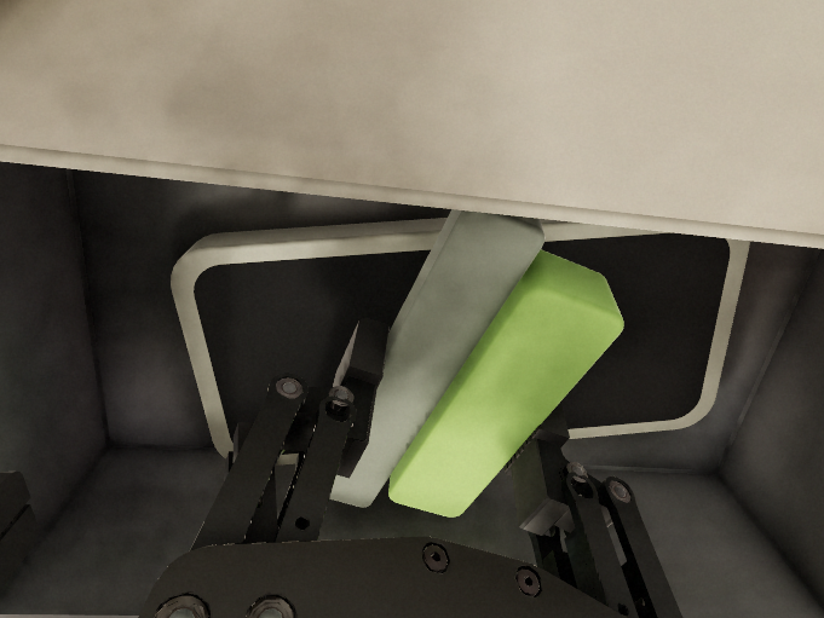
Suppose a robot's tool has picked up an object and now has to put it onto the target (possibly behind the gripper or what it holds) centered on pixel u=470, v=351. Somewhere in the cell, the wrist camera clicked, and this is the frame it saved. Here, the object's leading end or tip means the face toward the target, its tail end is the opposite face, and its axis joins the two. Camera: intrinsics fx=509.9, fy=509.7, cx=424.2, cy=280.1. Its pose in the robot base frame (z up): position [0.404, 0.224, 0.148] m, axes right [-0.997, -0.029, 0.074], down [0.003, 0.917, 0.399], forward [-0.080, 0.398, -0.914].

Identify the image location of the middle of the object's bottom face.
[448, 377]
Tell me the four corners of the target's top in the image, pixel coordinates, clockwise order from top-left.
[157, 250], [761, 208], [711, 429], [219, 473]
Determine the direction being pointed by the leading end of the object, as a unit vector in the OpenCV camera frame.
[0.04, -0.58, 0.81]
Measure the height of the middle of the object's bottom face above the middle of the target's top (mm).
21 mm
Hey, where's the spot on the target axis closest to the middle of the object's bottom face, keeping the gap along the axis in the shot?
[482, 392]
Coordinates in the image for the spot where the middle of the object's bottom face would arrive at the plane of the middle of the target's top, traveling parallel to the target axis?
[440, 336]
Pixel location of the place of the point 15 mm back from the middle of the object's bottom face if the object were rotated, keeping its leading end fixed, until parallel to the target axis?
[456, 414]
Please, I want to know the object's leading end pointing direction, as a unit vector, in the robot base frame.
[-0.11, -0.21, -0.97]
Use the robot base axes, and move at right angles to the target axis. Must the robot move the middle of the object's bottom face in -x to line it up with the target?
yes
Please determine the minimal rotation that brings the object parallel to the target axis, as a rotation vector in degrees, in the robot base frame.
[12, -6, 0]
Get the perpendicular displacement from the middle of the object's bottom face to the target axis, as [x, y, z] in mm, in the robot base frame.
[-9.2, 5.1, 0.0]
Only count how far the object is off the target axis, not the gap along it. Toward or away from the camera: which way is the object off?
Toward the camera
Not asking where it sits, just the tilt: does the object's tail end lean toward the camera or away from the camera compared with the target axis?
away
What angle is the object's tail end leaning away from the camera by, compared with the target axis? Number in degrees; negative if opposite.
10
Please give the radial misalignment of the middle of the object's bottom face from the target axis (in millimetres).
10 mm
